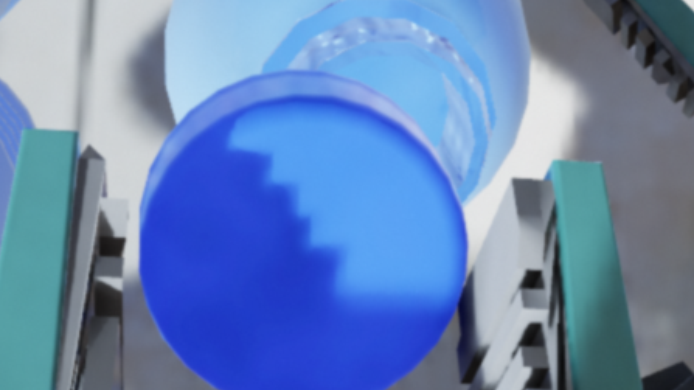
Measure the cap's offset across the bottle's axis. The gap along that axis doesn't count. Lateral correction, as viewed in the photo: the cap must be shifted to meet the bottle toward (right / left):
Right
